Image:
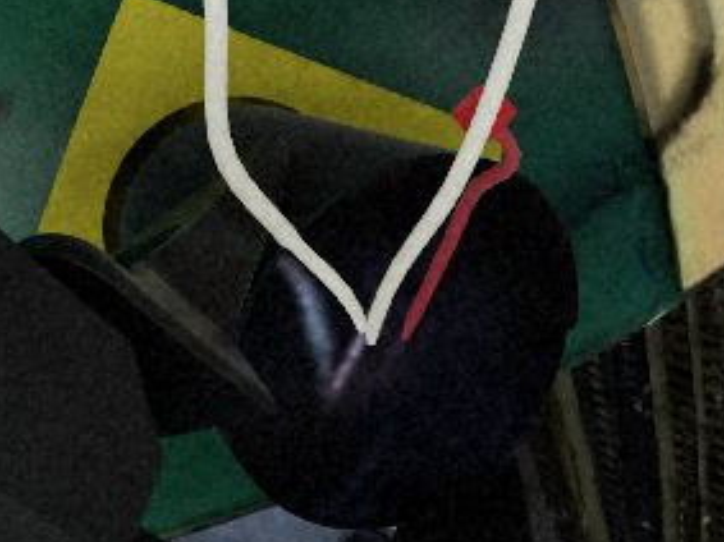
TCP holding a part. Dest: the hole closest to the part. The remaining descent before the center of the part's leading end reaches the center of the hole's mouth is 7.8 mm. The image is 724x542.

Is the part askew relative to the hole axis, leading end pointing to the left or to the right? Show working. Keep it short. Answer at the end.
Leading end at [244, 232]
50 mm back along its center line: [315, 282]
If it were straight, that would be at [289, 265]
The difference has a component of 26.8 px to the right
At about 4.12 px/mm, that's 26.8 / 4.12 = 6.5 mm
Its back end leans asin(6.5 / 50) = 7° that way, so its leading end points to the left
So: left
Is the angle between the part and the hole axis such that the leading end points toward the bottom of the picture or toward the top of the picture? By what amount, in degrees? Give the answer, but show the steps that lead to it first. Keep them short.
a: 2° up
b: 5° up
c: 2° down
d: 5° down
Leading end at [244, 232]
50 mm back along its center line: [315, 282]
If it were straight, that would be at [289, 265]
The difference has a component of 19.1 px toward the bottom of the picture
At about 4.11 px/mm, that's 19.1 / 4.11 = 4.6 mm
Its back end leans asin(4.6 / 50) = 5° that way, so its leading end points toward the top of the picture
So: b
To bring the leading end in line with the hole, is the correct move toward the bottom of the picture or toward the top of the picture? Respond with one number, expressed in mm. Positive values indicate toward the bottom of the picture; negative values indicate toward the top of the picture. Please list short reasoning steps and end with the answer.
Leading end at [244, 232], hole at [238, 229]
Gap along the axis ≈ 7.8 mm
Pushed straight in, it lands at [239, 228]
Its miss has a component of 1.1 px toward the top of the picture
Scale that way ≈ 3.18 px/mm
Offset = 1.1 / 3.18 = 0.3 mm
So: 0.3
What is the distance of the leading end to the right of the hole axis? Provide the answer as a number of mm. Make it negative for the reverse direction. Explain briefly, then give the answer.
Leading end at [244, 232], hole at [238, 229]
Gap along the axis ≈ 7.8 mm
Pushed straight in, it lands at [239, 228]
Its miss has a component of 1.4 px to the right
Scale that way ≈ 3.2 px/mm
Offset = 1.4 / 3.2 = 0.4 mm
So: 0.4
